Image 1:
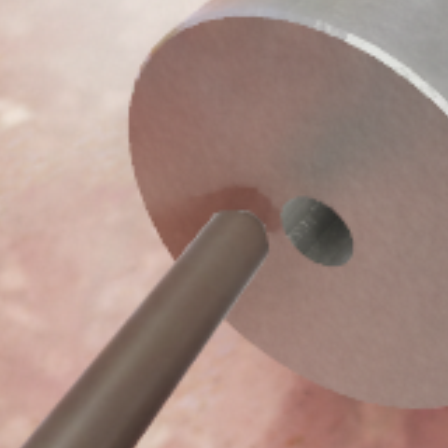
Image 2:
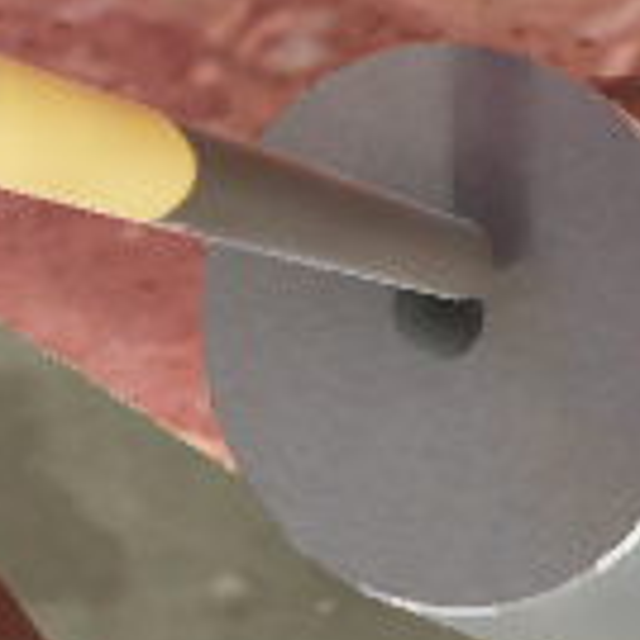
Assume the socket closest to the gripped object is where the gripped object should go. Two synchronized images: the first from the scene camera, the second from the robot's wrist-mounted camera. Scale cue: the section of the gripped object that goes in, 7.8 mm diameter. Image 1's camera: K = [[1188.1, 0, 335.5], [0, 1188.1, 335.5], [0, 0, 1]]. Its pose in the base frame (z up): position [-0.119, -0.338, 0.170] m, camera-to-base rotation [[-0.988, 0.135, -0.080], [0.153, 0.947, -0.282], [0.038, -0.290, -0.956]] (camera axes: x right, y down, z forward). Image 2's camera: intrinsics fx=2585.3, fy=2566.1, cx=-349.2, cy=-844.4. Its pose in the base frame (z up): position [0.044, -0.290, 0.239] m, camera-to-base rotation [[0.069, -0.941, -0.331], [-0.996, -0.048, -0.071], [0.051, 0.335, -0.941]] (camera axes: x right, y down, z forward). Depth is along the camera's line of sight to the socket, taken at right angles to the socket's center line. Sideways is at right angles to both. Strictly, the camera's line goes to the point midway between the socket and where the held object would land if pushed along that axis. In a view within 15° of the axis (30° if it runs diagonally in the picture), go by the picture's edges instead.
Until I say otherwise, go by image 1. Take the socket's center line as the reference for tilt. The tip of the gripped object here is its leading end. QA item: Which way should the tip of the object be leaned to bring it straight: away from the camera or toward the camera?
The tip should be leaned 5° toward the camera.

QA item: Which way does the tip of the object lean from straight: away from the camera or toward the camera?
The tip leans 5° away from the camera.

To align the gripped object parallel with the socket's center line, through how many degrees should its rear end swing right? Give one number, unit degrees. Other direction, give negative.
-5

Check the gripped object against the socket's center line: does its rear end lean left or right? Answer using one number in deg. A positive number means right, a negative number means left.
5

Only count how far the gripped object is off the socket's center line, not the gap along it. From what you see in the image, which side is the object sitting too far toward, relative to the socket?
The left

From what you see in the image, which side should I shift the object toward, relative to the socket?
The right
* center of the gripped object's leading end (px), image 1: [248, 226]
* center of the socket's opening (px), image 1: [316, 232]
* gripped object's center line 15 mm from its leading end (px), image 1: [174, 321]
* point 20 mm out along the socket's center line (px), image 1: [203, 356]
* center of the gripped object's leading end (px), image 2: [468, 262]
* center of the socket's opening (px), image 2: [438, 309]
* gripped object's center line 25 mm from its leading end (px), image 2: [324, 217]
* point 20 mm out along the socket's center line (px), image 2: [338, 252]
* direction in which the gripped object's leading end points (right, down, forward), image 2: [0.68, 0.41, 0.61]
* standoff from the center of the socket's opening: 0.4 cm
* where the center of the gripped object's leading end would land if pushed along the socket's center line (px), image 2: [488, 274]
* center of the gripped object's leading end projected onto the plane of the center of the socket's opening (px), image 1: [271, 201]

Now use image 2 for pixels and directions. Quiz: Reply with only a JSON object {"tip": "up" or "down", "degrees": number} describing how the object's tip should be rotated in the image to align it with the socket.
{"tip": "down", "degrees": 7}
